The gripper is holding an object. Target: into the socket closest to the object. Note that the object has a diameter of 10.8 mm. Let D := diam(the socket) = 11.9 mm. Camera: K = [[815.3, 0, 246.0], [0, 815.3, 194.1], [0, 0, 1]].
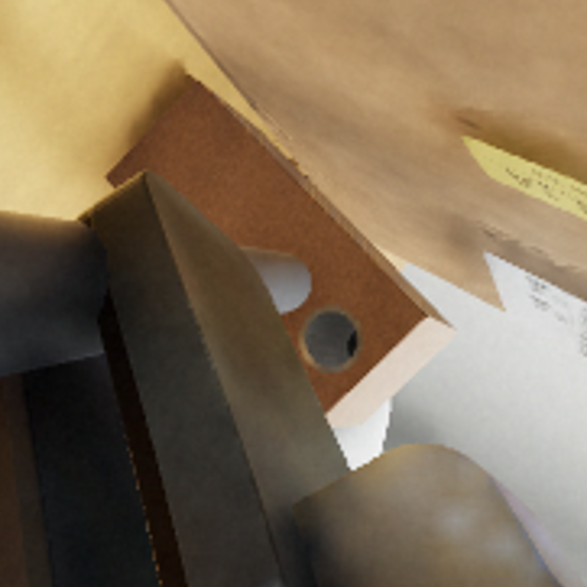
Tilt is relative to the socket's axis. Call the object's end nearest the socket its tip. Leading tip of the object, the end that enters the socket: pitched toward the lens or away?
Away
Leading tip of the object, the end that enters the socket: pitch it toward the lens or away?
Toward the lens
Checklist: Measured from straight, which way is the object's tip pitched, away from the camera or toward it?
The tip is pitched 11° away from the camera.
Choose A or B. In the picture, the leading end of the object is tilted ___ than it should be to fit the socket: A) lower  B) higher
B
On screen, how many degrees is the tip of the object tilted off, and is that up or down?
5°, up
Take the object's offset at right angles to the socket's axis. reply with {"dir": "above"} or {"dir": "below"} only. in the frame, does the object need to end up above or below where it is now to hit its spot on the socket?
{"dir": "below"}
